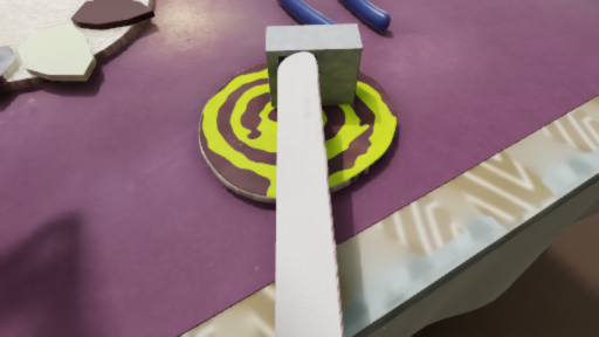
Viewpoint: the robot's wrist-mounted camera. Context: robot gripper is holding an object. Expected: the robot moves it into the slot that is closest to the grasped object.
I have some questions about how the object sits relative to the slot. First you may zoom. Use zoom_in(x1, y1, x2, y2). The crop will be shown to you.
zoom_in(250, 20, 380, 150)
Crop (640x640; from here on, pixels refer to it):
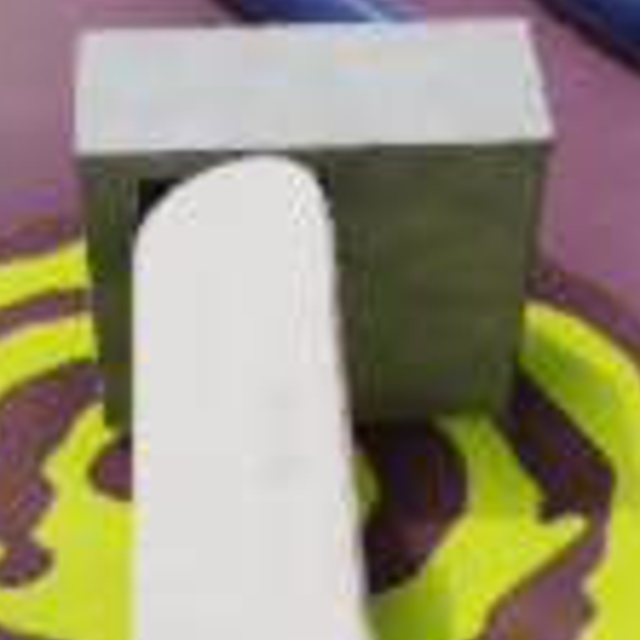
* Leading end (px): (229, 179)
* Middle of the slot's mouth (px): (234, 199)
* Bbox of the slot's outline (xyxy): [131, 174, 335, 224]
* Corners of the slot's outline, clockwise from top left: (131, 181), (335, 174), (333, 218), (134, 224)
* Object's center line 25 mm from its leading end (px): (236, 338)
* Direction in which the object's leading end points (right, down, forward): [-0.03, -0.79, 0.61]
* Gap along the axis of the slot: 1.0 mm
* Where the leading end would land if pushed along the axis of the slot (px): (229, 173)
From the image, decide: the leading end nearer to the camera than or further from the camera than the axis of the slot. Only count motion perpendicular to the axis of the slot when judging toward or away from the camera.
Nearer
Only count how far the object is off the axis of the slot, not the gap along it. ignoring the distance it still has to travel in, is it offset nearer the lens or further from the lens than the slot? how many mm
nearer the lens, 3.3 mm
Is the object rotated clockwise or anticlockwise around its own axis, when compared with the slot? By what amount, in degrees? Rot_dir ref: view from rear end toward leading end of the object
Anticlockwise, 18.7°
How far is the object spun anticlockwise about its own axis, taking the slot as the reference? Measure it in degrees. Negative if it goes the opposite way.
18.7
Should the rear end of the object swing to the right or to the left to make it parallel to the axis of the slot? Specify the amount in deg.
Right, 0.3°
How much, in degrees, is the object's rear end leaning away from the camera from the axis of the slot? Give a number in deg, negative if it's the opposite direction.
-0.8
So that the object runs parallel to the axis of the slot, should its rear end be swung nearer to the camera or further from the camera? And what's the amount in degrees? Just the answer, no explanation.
Further, 0.8°
